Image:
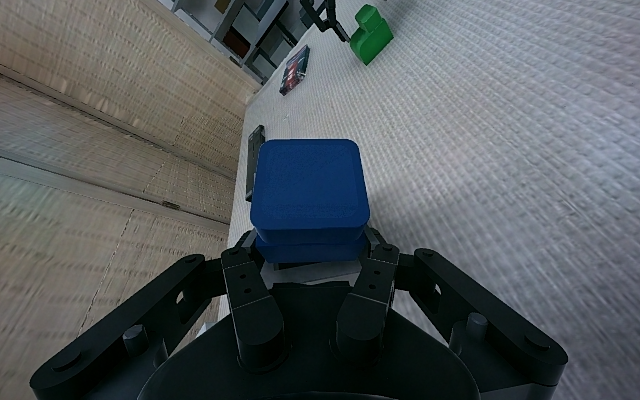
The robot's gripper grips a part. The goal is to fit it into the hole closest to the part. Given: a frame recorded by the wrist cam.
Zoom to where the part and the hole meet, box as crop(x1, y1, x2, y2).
crop(240, 120, 450, 330)
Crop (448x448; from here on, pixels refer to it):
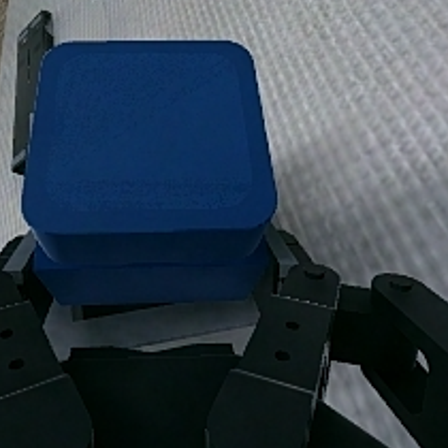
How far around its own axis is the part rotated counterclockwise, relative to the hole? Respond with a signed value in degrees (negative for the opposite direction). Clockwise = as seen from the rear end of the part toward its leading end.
-9
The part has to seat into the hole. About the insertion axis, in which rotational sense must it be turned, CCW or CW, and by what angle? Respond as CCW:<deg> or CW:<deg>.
CCW:9
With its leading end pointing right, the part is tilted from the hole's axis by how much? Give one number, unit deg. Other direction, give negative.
0
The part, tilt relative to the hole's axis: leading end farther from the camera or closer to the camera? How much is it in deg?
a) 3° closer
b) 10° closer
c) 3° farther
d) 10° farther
d
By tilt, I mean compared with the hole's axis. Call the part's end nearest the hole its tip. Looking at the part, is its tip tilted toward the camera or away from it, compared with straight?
away
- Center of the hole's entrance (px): [151, 227]
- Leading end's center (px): [152, 217]
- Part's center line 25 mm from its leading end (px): [151, 185]
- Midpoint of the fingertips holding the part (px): [153, 245]
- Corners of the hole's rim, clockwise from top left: [63, 175], [211, 155], [256, 289], [72, 322]
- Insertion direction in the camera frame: [-0.02, 0.65, 0.76]
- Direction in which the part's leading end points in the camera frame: [-0.02, 0.51, 0.86]
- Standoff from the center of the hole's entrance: 7.8 mm
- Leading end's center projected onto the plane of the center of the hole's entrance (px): [152, 229]
